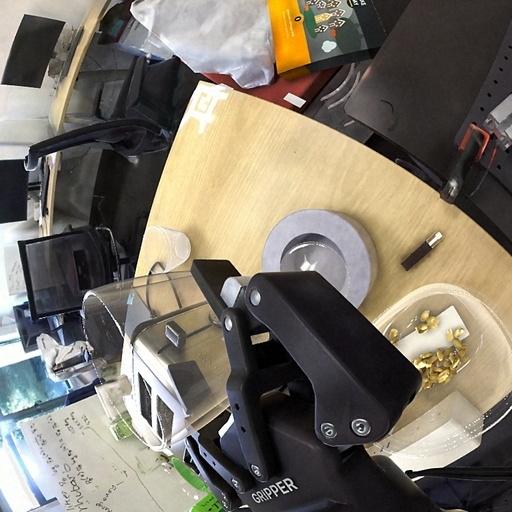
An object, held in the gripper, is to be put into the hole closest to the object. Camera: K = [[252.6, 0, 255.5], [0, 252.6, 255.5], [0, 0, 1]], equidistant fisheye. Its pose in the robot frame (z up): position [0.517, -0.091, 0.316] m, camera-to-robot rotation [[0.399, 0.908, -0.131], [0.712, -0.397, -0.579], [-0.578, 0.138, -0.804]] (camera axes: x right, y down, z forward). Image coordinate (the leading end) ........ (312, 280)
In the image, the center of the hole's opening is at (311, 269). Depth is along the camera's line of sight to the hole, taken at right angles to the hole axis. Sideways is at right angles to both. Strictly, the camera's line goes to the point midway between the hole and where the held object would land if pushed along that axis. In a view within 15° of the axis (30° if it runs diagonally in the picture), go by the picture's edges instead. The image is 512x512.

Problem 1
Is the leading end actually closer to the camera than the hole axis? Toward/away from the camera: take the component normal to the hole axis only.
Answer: Yes
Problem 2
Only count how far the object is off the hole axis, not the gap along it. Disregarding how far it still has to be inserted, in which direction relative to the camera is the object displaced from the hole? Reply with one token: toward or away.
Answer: toward
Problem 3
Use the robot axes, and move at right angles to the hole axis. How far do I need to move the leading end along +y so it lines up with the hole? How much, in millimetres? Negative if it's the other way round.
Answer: -7.3
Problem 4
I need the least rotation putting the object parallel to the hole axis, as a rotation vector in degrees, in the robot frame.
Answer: [-1, 1, 0]
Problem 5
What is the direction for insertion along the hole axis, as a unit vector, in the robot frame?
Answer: [0.00, 0.00, -1.00]
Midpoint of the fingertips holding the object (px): (185, 312)
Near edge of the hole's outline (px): (341, 252)
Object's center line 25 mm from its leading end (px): (301, 286)
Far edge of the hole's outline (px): (284, 283)
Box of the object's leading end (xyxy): [279, 241, 349, 316]
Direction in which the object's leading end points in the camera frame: [0.59, -0.13, 0.79]
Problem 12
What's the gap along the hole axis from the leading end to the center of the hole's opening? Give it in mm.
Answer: Can't tell exactly at this size: roughly 3 to 32 mm. A closer look would settle it.
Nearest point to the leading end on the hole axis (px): (302, 273)
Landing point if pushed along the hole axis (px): (320, 275)
